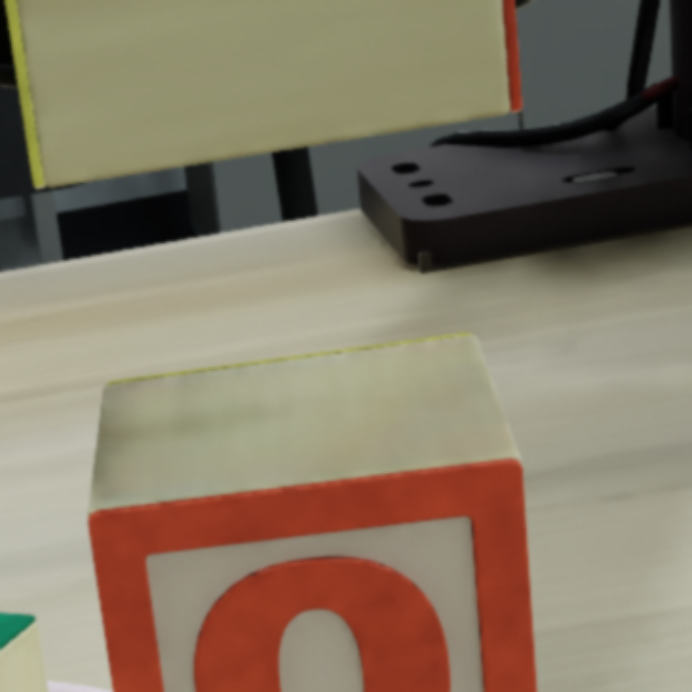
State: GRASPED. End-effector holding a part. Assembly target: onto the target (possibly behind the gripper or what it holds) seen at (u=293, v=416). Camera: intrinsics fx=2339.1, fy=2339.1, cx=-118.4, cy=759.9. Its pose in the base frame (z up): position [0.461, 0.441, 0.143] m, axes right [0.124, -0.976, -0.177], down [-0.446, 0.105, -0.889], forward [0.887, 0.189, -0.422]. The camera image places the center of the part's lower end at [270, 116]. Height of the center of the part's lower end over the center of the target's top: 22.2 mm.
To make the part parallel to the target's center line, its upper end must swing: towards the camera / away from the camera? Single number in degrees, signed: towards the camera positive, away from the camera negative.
+3
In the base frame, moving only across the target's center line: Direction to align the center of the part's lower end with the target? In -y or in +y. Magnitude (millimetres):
+y, 0.6 mm
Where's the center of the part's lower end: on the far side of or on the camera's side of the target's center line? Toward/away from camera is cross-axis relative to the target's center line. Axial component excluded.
Camera's side
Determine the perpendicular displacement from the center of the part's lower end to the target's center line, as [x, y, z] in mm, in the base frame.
[3.1, 0.6, 0.0]
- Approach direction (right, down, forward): [0.18, 0.89, 0.42]
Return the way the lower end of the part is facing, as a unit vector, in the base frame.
[-0.05, -0.01, -1.00]
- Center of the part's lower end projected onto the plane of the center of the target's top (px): [303, 429]
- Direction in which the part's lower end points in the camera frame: [0.18, 0.91, 0.38]
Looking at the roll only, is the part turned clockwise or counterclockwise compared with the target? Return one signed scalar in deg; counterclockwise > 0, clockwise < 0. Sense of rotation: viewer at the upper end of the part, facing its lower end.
0
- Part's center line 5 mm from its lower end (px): [261, 40]
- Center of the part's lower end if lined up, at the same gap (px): [259, 108]
